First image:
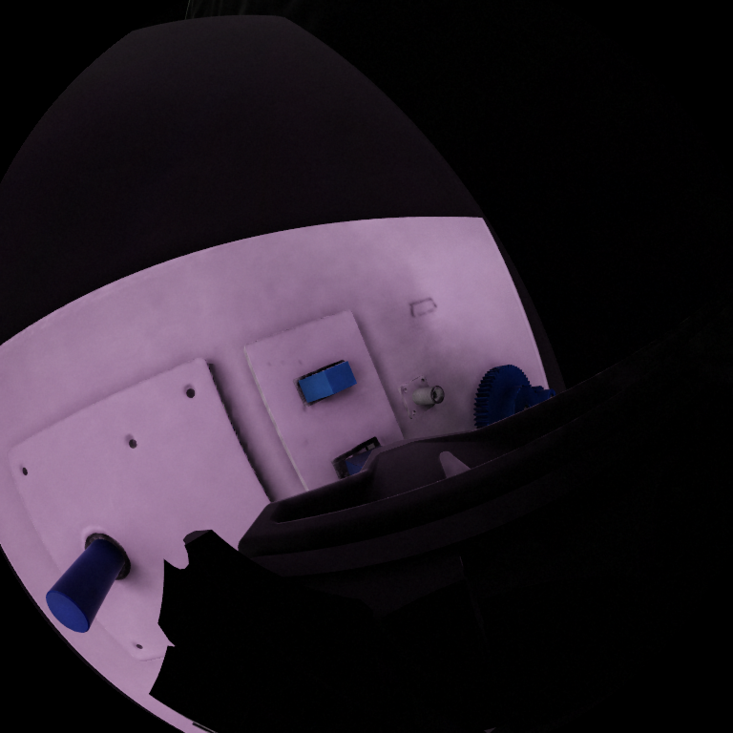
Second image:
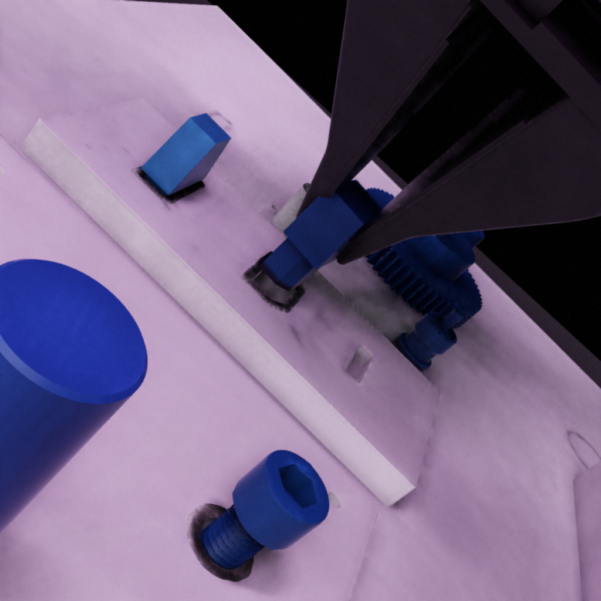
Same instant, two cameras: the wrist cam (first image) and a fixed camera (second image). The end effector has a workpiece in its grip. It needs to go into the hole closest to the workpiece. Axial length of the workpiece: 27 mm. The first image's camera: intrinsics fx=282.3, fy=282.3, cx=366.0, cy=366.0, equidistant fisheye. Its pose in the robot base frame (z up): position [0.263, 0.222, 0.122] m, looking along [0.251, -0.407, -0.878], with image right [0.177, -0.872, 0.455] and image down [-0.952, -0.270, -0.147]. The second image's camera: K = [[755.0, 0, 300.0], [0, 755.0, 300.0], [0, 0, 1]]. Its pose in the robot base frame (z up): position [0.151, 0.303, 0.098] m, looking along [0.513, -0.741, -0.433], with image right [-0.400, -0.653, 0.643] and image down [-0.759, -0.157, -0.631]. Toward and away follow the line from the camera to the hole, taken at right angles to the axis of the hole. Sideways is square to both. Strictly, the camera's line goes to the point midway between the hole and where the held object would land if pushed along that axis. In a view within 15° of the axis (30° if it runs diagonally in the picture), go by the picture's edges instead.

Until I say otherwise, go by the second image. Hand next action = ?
It's lined up and straight, so guide it straight in.
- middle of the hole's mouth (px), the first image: (361, 462)
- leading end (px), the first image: (364, 462)
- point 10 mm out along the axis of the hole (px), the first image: (372, 466)
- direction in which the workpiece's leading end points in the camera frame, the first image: [-0.49, 0.14, 0.86]
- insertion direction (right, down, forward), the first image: [-0.46, 0.15, 0.88]
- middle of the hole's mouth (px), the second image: (277, 282)
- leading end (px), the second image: (284, 273)
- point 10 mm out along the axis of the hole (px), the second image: (303, 256)
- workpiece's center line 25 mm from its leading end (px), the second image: (354, 205)
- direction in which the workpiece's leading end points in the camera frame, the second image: [-0.67, 0.62, 0.40]
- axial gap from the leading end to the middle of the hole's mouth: 3 mm
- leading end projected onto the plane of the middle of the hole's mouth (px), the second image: (277, 281)
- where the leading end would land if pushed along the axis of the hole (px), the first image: (361, 461)
